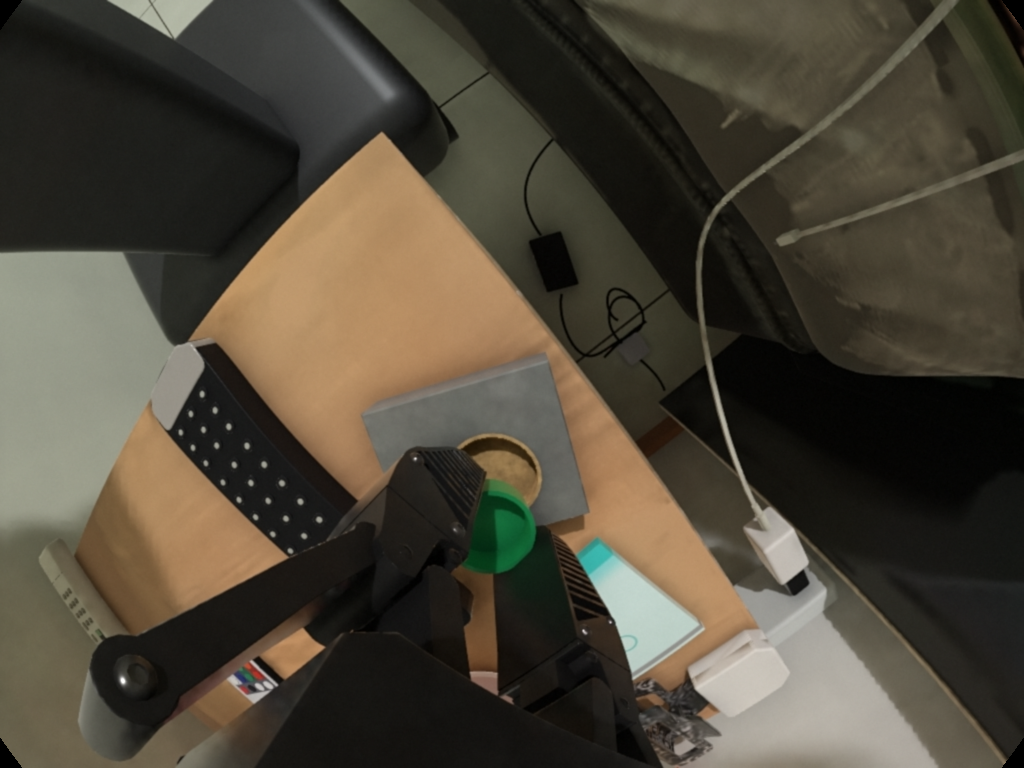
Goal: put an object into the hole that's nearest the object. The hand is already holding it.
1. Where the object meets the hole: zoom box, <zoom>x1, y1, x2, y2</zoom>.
<zoom>360, 390, 570, 600</zoom>
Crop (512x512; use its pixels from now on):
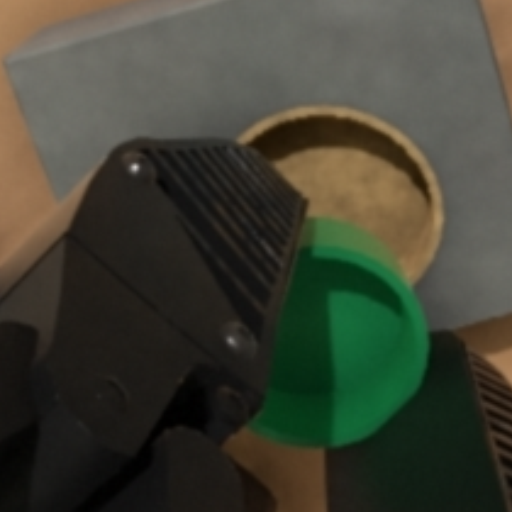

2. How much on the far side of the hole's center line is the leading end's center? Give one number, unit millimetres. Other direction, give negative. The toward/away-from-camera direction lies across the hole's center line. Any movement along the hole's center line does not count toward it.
12.2

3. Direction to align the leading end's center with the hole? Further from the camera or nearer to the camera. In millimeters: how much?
Nearer, 12.2 mm

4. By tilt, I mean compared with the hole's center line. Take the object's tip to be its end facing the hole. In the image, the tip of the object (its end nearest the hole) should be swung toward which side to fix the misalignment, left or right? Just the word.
right

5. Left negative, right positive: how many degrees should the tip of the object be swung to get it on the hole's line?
7°

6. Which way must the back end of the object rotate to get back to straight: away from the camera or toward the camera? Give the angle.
Away from the camera, 9°

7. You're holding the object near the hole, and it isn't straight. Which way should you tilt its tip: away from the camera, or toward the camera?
toward

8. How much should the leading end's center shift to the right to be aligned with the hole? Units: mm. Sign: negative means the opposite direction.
0.0
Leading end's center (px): (309, 310)
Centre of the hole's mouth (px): (325, 216)
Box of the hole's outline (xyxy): [217, 115, 433, 309]
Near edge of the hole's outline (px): (341, 116)
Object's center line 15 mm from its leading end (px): (316, 351)
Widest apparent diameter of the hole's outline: 216 px
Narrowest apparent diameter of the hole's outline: 193 px
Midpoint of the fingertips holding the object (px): (318, 308)
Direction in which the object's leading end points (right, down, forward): [-0.11, -0.07, 0.99]
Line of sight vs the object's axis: 22°
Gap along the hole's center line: 7.5 mm
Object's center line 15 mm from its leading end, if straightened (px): (301, 365)
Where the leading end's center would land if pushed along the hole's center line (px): (313, 286)
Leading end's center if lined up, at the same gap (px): (321, 238)
